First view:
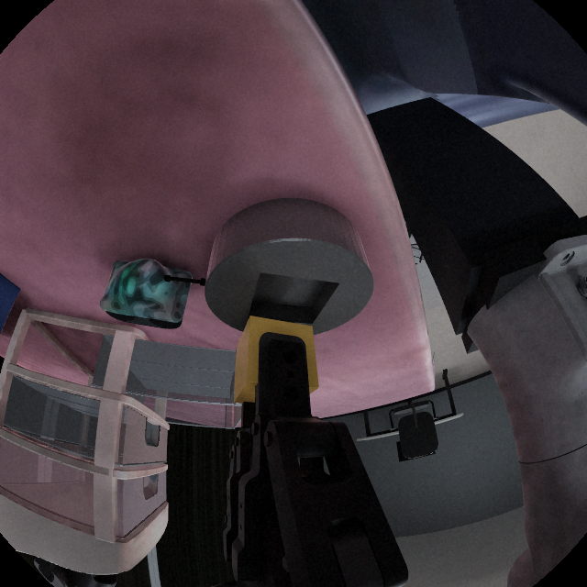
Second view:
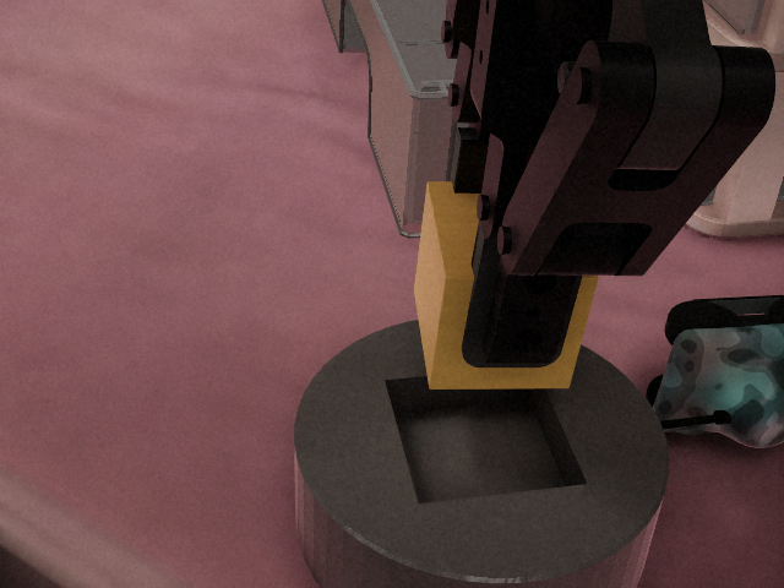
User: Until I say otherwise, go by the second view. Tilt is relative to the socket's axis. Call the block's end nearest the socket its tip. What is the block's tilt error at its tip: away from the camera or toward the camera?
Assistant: The tip is off by 3° away from the camera.
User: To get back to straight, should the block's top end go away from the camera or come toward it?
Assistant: Away
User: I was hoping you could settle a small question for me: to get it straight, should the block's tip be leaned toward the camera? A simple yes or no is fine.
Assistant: Yes
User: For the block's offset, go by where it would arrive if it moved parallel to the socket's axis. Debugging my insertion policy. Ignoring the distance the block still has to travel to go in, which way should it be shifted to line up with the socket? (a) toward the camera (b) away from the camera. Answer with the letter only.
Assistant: a
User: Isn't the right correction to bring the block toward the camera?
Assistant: Yes
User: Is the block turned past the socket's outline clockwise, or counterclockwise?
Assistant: clockwise
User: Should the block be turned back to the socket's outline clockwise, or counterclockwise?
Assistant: counterclockwise
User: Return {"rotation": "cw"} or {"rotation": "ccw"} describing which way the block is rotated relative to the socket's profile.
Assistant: {"rotation": "cw"}
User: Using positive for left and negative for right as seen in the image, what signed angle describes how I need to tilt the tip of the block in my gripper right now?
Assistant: -3°
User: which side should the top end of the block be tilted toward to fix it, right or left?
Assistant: left
